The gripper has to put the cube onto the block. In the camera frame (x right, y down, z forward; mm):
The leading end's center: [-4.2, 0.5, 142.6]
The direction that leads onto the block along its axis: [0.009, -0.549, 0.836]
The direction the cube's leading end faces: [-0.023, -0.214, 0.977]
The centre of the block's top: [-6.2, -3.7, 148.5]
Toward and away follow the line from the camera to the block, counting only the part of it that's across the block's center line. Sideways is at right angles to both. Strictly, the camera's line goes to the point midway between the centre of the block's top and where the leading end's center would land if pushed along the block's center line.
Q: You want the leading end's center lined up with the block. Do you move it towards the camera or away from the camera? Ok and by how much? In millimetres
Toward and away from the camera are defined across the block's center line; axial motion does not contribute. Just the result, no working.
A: towards, 0.1 mm
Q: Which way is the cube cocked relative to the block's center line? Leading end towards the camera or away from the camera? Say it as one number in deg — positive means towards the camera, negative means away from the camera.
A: -21.0
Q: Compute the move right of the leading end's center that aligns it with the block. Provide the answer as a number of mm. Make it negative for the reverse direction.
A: -2.0
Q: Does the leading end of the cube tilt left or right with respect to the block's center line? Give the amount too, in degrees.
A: left, 0.1°
